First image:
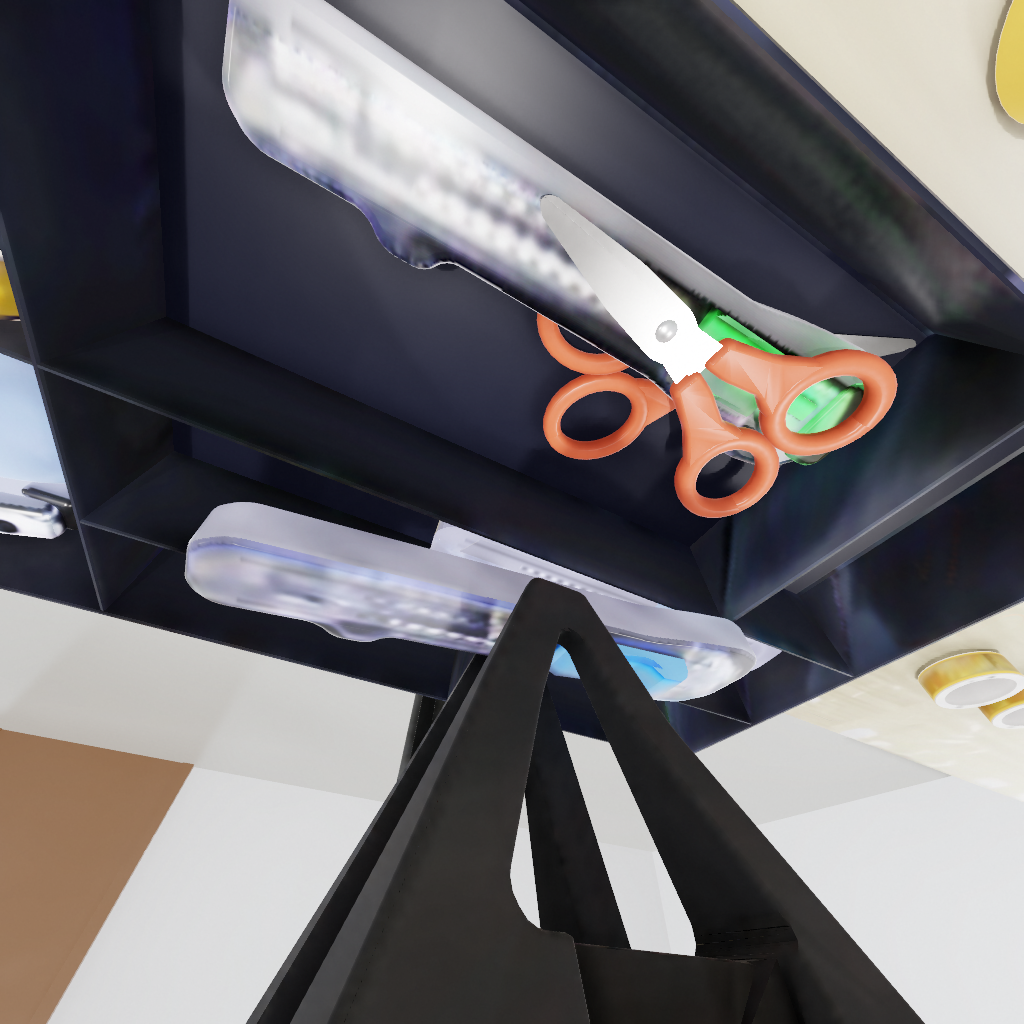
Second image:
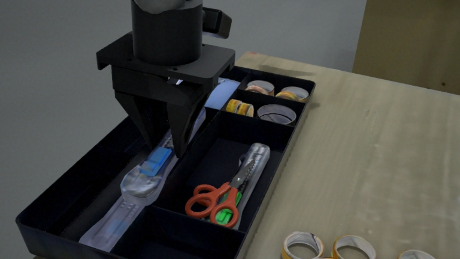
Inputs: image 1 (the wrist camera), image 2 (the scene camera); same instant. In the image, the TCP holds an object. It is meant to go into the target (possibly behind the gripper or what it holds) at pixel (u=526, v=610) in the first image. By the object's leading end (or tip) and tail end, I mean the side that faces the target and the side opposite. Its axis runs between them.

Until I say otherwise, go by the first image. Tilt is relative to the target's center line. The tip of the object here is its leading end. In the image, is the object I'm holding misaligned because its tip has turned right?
No

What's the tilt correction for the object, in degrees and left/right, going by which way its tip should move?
5° right

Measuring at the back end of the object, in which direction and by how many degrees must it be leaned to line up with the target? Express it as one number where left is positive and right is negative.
+5°

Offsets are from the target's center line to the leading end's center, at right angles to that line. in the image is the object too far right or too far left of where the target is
too far left

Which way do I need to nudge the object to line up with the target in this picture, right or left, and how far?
Right, 2.7 mm

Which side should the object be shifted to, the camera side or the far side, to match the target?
The far side, 11.1 mm.

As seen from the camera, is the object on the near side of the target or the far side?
near

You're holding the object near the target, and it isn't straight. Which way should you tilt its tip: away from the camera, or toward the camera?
away
